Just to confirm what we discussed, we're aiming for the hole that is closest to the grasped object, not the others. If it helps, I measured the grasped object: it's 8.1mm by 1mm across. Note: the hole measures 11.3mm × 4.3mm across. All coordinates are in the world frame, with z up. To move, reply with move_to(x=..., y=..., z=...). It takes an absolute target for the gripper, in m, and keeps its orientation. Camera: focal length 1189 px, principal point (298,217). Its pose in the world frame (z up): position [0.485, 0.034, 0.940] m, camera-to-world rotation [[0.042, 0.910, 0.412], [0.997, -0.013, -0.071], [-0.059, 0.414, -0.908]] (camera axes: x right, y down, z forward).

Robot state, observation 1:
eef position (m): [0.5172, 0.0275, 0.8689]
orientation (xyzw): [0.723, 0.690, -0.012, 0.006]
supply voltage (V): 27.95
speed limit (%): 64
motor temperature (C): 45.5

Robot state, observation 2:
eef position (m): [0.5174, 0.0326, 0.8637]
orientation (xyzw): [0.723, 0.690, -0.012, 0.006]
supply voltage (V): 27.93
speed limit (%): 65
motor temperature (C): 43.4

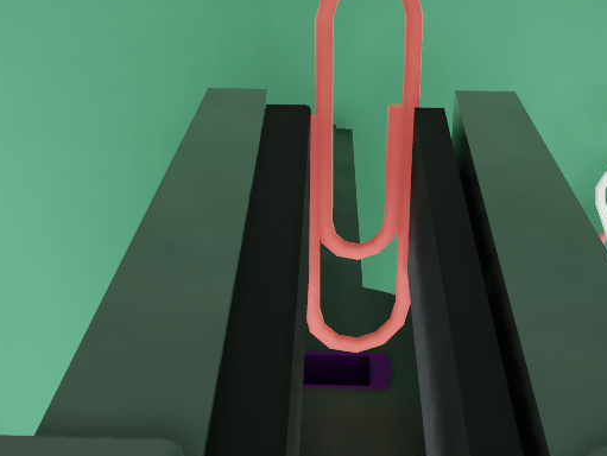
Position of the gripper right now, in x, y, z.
[0.5174, 0.0326, 0.8637]
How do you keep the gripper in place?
move_to(x=0.5174, y=0.0326, z=0.8637)
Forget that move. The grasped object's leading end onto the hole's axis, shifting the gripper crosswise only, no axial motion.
move_to(x=0.5173, y=0.0283, z=0.8606)
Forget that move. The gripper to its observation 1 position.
move_to(x=0.5172, y=0.0275, z=0.8689)
